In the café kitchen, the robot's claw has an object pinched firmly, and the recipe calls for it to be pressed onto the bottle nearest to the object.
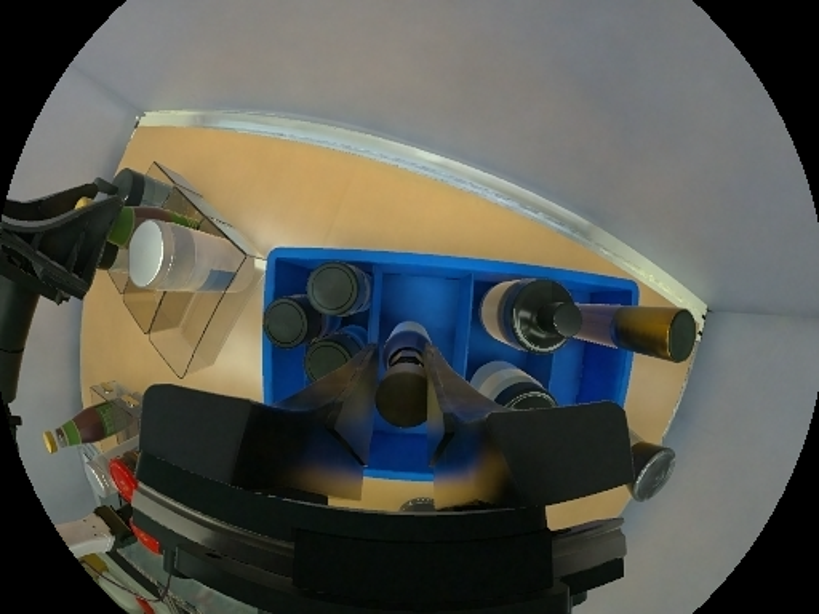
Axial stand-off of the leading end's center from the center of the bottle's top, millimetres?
Can't tell exactly from nearly end-on: probably 7 to 24 mm. A look from the side would settle it.
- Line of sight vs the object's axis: 17.9°
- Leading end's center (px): (406,388)
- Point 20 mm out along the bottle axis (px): (407,384)
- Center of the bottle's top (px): (407,373)
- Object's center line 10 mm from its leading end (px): (406,395)
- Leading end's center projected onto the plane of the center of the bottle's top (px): (407,379)
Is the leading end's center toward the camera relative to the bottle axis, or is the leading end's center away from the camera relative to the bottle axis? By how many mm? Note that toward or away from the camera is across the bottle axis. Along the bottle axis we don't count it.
Away, 3.3 mm
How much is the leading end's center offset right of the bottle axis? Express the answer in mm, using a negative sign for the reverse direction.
-0.1
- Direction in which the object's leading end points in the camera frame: [0.02, -0.03, 1.00]
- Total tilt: 0.8°
